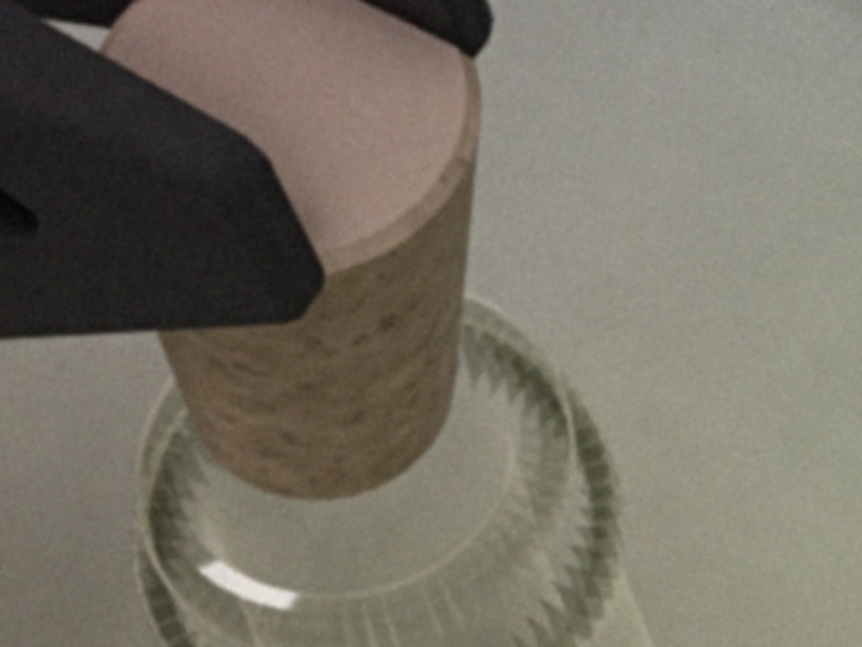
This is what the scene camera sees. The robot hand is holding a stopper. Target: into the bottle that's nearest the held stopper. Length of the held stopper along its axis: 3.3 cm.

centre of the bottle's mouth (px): (345, 443)
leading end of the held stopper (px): (321, 388)
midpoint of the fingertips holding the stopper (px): (372, 106)
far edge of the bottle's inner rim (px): (299, 311)
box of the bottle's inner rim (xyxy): [177, 300, 516, 590]
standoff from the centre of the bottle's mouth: 5.9 mm
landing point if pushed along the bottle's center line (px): (340, 441)
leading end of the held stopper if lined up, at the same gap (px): (327, 390)
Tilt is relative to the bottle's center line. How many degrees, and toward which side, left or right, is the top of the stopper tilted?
5.7 degrees, right
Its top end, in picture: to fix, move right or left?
left
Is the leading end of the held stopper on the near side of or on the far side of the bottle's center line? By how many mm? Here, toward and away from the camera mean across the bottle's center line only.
0.3 mm to the far side
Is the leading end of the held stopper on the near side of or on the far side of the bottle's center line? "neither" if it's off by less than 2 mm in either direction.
neither
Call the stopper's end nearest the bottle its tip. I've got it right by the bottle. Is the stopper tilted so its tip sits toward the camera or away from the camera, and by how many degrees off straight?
Tip away from the camera, 7.4°
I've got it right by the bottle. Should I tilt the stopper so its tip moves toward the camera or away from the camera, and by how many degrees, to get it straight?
Tip toward the camera, 7.4°
